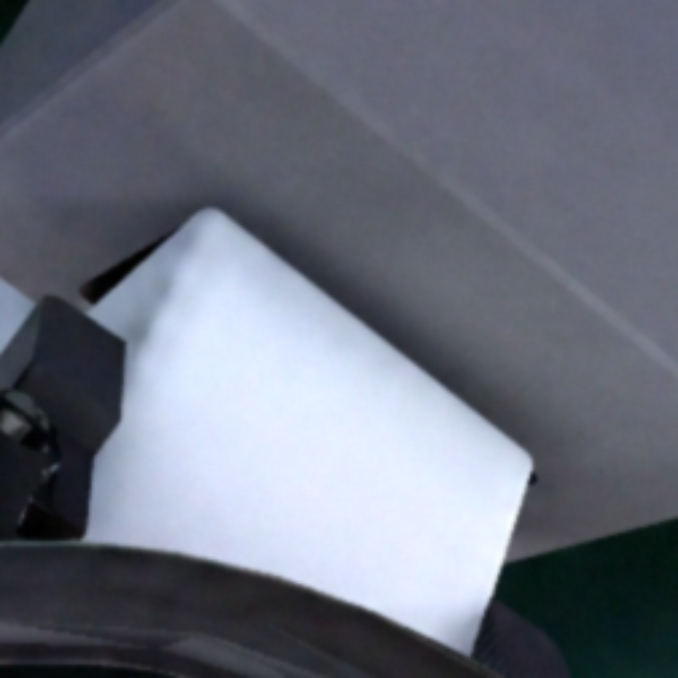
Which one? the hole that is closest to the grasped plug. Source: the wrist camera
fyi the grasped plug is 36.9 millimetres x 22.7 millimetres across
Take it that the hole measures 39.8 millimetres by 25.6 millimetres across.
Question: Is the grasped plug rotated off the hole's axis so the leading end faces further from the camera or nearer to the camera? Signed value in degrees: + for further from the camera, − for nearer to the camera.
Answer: 16
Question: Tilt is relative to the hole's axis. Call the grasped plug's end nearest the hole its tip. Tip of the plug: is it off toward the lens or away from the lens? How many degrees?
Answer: Away from the lens, 16°
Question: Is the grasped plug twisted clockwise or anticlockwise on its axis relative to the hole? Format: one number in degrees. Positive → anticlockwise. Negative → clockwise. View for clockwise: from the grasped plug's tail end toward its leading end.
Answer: 2
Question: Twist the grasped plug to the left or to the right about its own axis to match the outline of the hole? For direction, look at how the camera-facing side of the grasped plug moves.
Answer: Right
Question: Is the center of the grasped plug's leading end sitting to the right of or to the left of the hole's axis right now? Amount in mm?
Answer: 0 mm
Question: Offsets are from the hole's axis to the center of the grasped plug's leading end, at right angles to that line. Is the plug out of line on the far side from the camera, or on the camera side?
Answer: On the camera side, 8 mm.
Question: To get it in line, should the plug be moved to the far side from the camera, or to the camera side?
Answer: To the far side from the camera, 8 mm.
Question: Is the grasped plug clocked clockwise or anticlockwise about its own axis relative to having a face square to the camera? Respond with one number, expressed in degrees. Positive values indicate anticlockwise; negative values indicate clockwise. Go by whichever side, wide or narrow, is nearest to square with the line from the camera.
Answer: -21
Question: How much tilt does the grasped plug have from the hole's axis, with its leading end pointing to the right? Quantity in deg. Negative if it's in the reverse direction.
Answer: -4
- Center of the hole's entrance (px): [305, 383]
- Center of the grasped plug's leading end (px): [303, 390]
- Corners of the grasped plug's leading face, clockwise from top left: [69, 324], [211, 195], [542, 457], [384, 559]
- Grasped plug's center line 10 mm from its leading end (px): [270, 470]
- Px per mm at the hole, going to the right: 11.0
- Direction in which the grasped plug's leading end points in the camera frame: [0.27, -0.73, 0.63]
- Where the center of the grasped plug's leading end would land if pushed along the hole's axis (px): [325, 349]
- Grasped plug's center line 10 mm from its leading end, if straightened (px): [255, 482]
